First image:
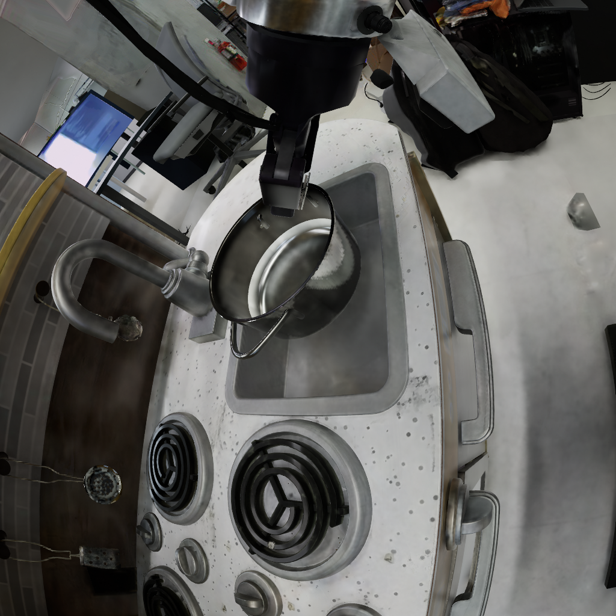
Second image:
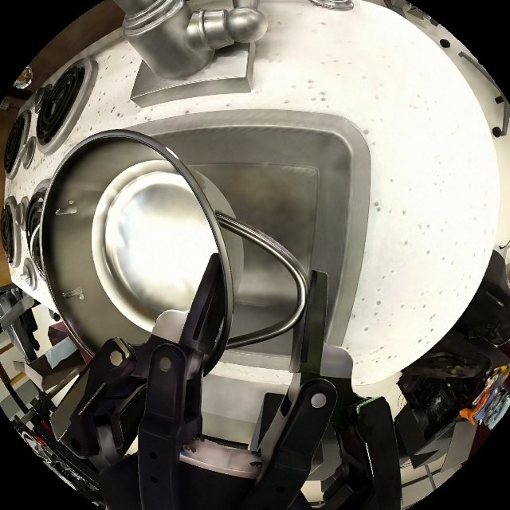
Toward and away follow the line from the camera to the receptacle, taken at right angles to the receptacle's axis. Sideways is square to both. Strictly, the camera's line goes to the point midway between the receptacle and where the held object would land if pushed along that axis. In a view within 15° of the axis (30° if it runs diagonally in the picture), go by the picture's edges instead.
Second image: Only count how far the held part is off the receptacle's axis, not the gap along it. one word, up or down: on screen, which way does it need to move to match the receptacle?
up

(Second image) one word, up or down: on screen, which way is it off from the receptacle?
down

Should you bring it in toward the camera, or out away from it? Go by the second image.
In toward the camera

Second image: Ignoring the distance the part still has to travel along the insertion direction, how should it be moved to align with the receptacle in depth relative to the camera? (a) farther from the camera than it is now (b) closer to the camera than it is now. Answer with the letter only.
b

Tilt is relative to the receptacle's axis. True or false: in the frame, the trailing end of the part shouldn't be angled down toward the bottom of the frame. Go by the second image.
True
